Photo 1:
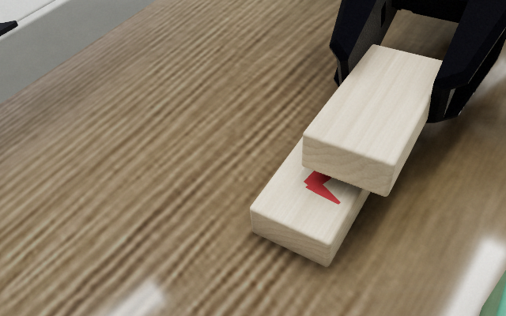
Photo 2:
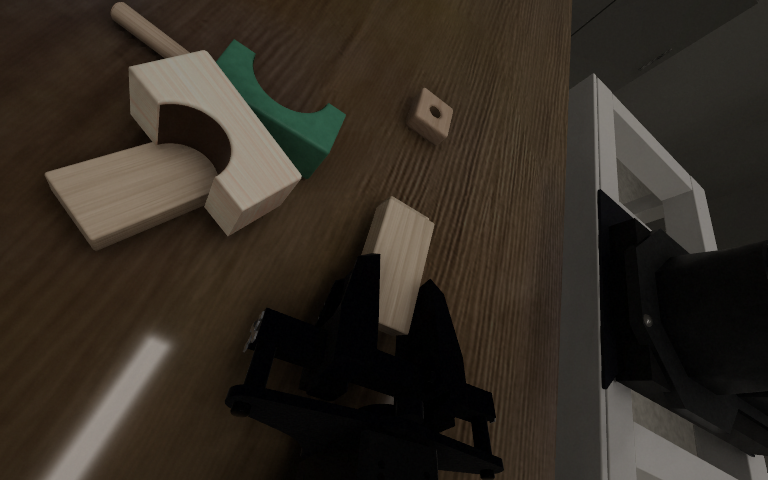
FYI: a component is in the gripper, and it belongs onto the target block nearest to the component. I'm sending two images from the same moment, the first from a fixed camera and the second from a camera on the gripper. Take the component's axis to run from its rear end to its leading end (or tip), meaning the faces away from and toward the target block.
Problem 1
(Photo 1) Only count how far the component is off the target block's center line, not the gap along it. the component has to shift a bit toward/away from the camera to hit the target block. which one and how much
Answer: toward, 13.3 mm

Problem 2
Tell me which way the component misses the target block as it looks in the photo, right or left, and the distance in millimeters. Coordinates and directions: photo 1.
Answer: Right, 13.8 millimeters

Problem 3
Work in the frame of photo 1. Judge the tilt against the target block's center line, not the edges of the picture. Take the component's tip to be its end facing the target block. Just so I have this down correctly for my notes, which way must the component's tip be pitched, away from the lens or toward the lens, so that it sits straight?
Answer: Away
